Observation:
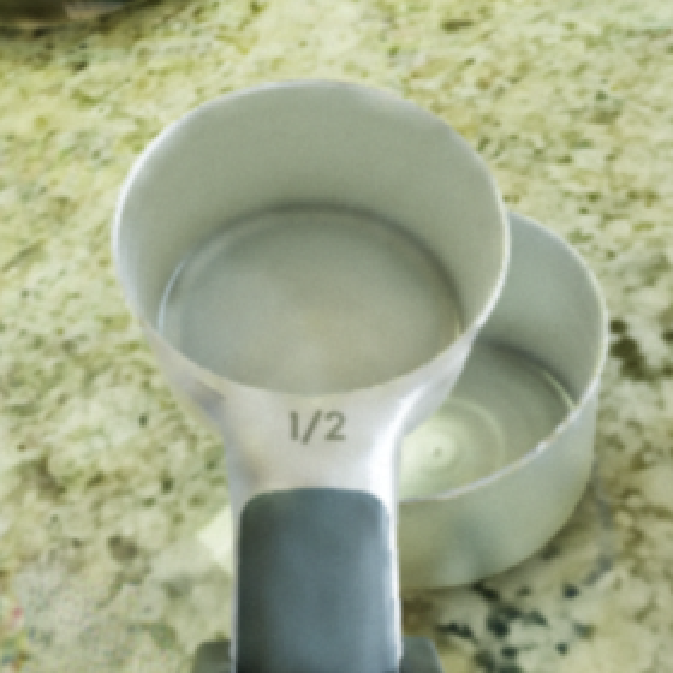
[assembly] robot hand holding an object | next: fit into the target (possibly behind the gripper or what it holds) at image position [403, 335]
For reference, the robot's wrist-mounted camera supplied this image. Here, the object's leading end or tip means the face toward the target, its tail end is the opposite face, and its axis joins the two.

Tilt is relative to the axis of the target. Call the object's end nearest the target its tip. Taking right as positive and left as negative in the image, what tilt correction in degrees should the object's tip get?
12°
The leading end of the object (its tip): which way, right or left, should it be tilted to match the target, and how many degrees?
Right, 12°
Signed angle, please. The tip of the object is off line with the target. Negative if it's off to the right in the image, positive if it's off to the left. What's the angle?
12°
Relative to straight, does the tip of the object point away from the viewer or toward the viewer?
away
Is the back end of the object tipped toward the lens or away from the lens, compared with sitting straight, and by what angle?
Toward the lens, 13°
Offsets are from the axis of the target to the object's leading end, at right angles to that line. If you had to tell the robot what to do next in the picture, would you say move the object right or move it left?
I'd say move it right.
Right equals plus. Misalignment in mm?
-18 mm
